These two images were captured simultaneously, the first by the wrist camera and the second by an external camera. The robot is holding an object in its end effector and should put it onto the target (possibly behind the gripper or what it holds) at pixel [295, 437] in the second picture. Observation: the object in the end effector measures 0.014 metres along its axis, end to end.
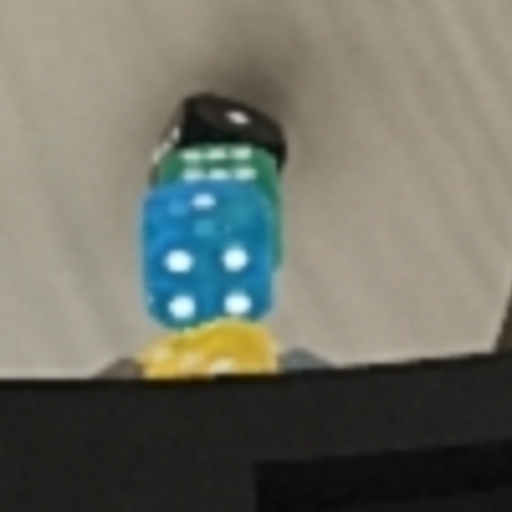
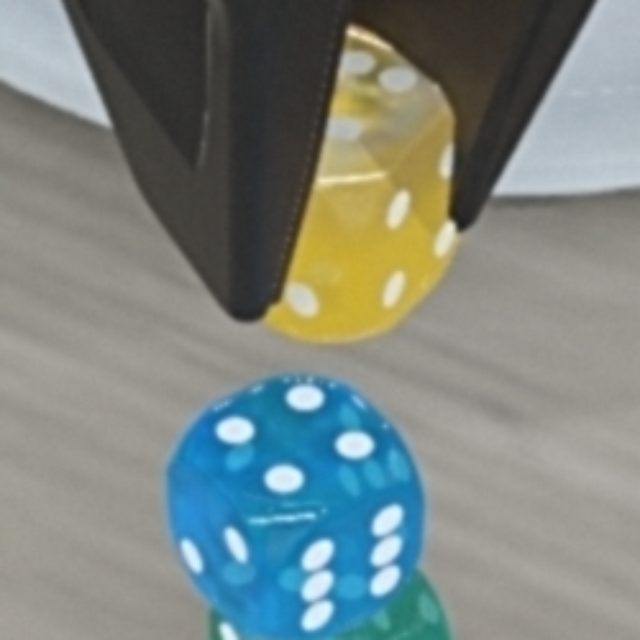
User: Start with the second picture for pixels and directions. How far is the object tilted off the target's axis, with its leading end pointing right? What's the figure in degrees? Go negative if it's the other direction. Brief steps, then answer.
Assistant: Leading end at [323, 274]
10 mm back along its center line: [327, 142]
If it were straight, that would be at [325, 142]
The difference has a component of 1.5 px right
At about 16.5 px/mm, that's 1.5 / 16.5 = 0.1 mm
Its tail end leans asin(0.1 / 10) = 1° that way, so its leading end points left
So: -1
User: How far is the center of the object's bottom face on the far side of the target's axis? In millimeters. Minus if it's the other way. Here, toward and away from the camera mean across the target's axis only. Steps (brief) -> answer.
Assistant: The second picture: leading end at [323, 274], target at [295, 437]
The first picture: leading end at [218, 375], target at [208, 283]
Let g be the gap along the axis, d the offset away from the second picture's camera, and s the offset to the right in the second picture
s ≈ 1.8 mm
In the second picture it looks 10.3 mm out along the axis: 0.74 g + 0.67 d = 10.3
In the first picture it looks 9.8 mm out along the axis: 0.48 g - 0.71 d + 0.51 s = 9.8
Solving: g = 15.7 mm, d = -1.9 mm
So: -1.9
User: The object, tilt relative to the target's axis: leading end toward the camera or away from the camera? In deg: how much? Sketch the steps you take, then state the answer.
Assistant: Leading end at [323, 274]
10 mm back along its center line: [327, 142]
If it were straight, that would be at [325, 142]
The difference has a component of 0.4 px toward the camera
At about 9.93 px/mm, that's 0.4 / 9.93 = 0.0 mm
Its tail end leans asin(0.0 / 10) = 0° that way
So: 0°
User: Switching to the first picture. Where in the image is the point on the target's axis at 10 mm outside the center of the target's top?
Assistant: [211, 328]
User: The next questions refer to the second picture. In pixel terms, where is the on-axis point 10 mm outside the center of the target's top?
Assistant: [295, 323]
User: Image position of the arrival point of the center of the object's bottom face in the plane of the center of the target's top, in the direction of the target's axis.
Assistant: [320, 456]
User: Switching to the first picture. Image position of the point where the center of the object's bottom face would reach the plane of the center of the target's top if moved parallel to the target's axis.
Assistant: [213, 302]
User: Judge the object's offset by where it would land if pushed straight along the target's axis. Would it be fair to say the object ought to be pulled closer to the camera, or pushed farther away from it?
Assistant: pulled
